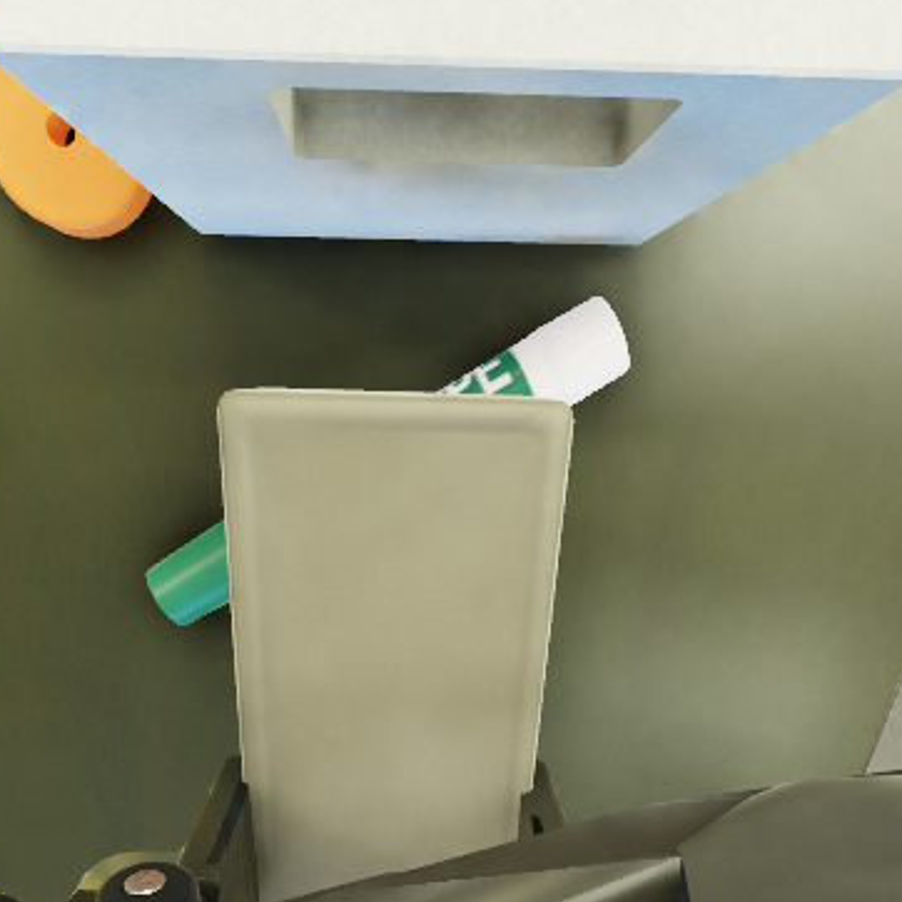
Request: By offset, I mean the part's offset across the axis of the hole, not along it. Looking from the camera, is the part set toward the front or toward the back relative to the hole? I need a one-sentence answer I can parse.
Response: It is set toward the front.

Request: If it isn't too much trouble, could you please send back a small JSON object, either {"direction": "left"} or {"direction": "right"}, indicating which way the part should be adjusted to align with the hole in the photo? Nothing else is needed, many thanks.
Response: {"direction": "right"}
